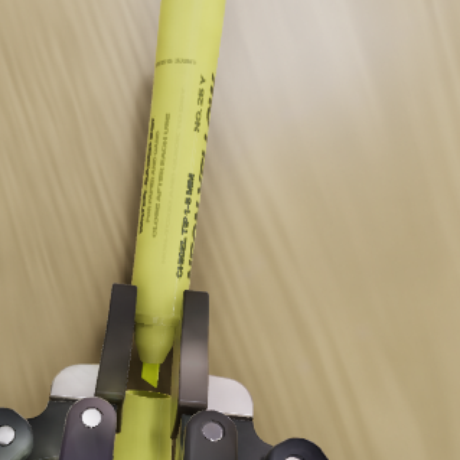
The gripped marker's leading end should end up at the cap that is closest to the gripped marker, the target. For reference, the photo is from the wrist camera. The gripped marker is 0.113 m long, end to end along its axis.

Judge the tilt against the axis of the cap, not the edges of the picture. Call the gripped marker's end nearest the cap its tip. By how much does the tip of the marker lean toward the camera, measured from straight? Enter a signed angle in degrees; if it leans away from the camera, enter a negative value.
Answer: -8°

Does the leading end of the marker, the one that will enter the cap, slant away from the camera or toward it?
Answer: away
